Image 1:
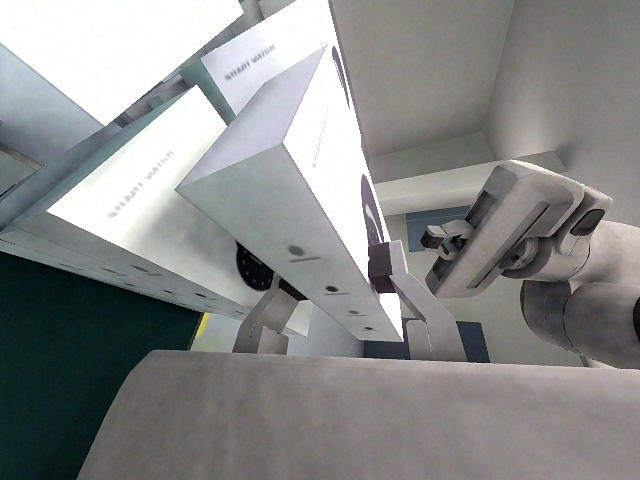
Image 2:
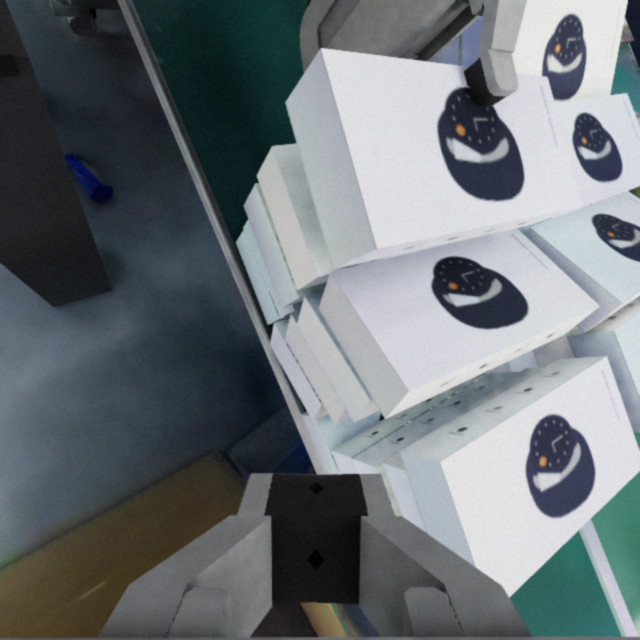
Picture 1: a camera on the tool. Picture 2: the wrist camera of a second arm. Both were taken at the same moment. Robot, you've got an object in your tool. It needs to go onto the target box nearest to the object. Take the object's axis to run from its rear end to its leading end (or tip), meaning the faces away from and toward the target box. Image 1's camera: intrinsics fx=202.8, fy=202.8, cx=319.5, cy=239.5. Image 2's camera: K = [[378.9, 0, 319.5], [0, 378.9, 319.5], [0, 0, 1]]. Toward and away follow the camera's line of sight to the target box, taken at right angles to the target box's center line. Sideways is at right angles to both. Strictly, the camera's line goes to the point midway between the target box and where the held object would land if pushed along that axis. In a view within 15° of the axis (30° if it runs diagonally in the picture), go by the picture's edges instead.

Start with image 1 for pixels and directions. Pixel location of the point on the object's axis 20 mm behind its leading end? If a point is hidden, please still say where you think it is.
(353, 238)

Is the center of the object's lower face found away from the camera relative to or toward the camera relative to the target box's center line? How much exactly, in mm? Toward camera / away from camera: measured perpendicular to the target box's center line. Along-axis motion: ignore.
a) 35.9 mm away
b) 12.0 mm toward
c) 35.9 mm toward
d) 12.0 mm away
d

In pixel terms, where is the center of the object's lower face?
(323, 243)

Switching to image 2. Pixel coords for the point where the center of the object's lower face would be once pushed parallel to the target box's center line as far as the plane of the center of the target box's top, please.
(393, 202)

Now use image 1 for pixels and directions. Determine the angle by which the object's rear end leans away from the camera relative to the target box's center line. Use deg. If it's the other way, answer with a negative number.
-1

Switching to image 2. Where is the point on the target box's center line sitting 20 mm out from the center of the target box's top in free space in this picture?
(422, 176)

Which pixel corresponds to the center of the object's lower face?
(429, 175)

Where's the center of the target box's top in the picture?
(402, 190)

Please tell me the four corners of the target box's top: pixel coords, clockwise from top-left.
(271, 144), (465, 125), (500, 225), (317, 277)

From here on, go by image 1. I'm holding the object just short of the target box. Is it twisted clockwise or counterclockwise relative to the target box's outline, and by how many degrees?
Clockwise, 2 degrees.

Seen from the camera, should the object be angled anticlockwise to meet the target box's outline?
Yes

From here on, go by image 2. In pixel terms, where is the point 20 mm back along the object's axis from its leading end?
(457, 158)

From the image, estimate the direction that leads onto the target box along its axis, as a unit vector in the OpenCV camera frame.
[-0.41, 0.15, 0.90]

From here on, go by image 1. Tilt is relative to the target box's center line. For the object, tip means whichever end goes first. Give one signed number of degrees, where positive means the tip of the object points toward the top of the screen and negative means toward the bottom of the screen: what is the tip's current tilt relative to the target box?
-4

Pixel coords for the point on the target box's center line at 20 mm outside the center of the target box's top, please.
(294, 244)

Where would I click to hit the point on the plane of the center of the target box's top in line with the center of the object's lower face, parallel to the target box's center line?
(278, 247)

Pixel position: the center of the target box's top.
(267, 246)
